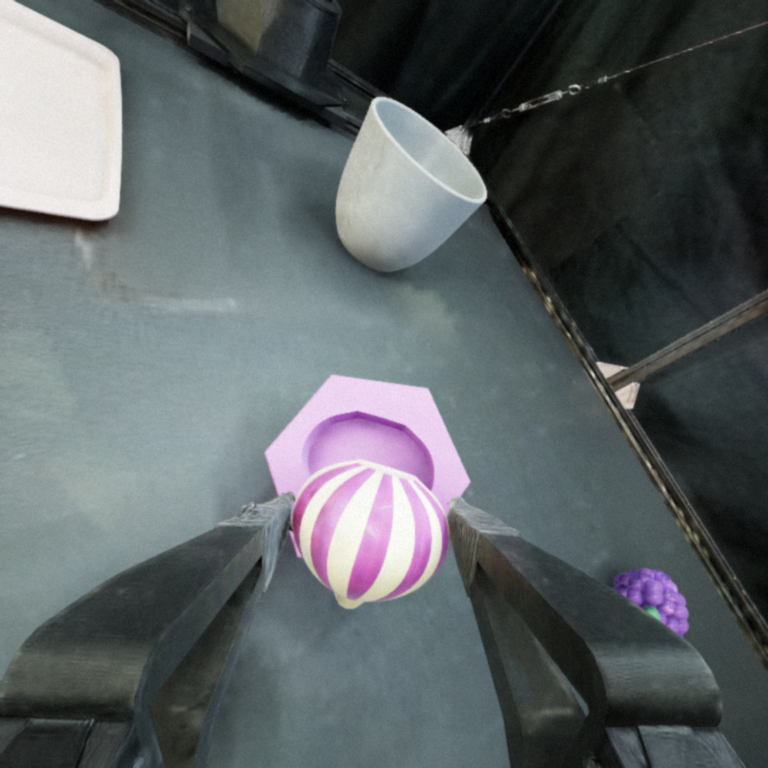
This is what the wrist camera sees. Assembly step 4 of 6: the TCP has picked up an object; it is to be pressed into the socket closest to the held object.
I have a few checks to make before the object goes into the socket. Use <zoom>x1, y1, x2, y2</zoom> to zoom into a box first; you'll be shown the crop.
<zoom>210, 230, 650, 670</zoom>
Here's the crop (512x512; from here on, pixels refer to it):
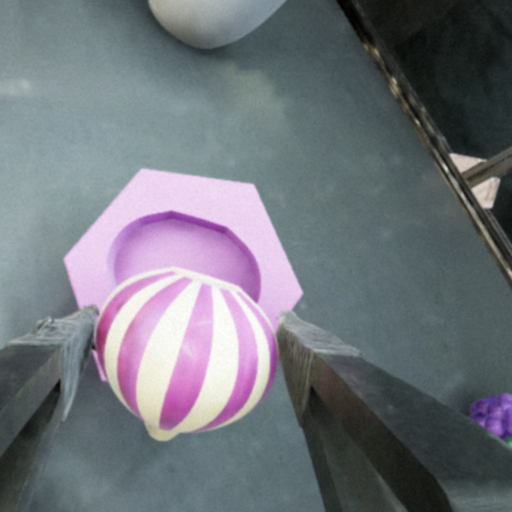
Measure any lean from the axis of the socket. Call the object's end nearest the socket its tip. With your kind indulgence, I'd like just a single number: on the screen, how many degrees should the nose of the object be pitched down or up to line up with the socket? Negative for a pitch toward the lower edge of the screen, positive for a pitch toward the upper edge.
-11°
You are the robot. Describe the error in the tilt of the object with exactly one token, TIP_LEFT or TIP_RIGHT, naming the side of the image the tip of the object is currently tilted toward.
TIP_LEFT
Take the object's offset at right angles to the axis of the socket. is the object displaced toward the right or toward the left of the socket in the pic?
toward the right
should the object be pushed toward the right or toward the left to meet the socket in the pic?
toward the left
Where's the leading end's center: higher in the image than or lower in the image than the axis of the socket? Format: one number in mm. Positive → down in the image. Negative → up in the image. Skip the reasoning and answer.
22.4
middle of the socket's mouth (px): (182, 275)
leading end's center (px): (185, 342)
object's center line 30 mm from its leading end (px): (188, 377)
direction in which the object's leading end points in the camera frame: [-0.06, 0.09, 0.99]
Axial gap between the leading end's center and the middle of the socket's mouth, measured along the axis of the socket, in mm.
Can't tell exactly when looking along the axis: roughly 14 to 33 mm. A side view would settle it.
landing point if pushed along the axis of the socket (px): (186, 336)
